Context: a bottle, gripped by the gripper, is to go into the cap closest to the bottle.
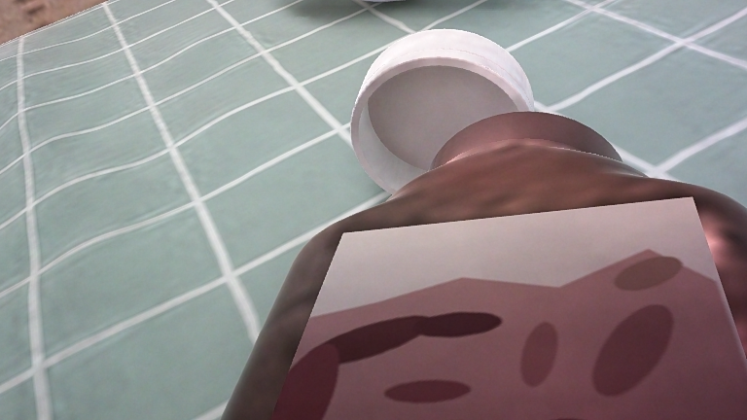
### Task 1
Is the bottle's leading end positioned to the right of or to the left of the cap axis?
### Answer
Right
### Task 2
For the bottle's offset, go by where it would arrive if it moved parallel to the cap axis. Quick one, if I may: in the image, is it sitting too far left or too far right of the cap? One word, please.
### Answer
right
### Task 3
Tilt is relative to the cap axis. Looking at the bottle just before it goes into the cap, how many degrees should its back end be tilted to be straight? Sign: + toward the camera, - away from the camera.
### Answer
-6°
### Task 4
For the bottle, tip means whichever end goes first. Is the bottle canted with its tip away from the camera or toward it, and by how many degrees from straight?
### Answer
Tip away from the camera, 6°
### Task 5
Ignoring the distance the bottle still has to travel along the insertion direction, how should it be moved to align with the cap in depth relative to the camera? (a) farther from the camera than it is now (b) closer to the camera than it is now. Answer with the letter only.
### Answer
a
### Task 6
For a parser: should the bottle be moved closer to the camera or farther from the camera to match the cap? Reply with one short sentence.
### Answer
It should be moved farther from the camera.
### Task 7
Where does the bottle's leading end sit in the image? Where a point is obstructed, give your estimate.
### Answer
(523, 199)
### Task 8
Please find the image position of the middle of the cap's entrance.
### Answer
(440, 140)
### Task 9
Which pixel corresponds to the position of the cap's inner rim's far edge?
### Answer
(437, 203)
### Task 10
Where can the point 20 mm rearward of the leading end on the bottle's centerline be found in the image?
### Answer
(523, 270)
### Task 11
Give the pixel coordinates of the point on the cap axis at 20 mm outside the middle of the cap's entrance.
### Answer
(430, 198)
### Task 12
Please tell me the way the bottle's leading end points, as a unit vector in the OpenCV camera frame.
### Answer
[0.19, -0.57, 0.80]
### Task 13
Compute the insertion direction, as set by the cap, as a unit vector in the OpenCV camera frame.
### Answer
[0.17, -0.65, 0.74]
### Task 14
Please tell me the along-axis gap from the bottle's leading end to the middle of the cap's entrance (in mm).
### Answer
26.3
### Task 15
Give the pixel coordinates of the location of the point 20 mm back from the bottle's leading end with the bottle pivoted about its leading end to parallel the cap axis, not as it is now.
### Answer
(523, 280)
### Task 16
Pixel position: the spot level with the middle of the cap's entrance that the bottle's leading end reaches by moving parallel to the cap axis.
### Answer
(524, 119)
